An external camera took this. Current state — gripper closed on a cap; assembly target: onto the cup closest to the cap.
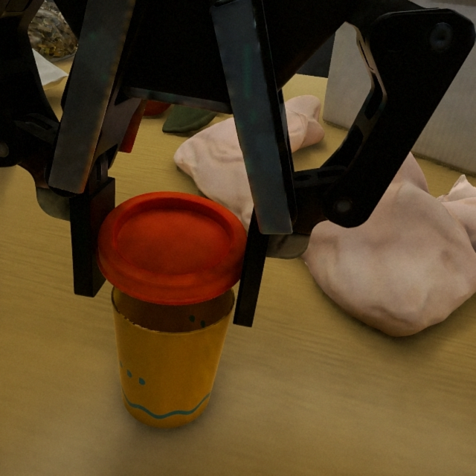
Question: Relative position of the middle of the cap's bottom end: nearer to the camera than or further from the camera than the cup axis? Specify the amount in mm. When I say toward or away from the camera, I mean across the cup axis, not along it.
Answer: 0.4 mm nearer

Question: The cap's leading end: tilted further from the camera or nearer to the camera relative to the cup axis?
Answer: Further

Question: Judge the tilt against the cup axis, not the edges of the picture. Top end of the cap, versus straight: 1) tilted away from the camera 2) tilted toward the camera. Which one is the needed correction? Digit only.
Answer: 1
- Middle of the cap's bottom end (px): x=174, y=249
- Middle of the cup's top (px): x=173, y=292
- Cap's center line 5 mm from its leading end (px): x=174, y=238
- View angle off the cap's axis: 48°
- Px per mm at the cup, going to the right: 2.7
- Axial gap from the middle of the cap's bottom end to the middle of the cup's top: 19.2 mm
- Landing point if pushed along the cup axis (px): x=173, y=292
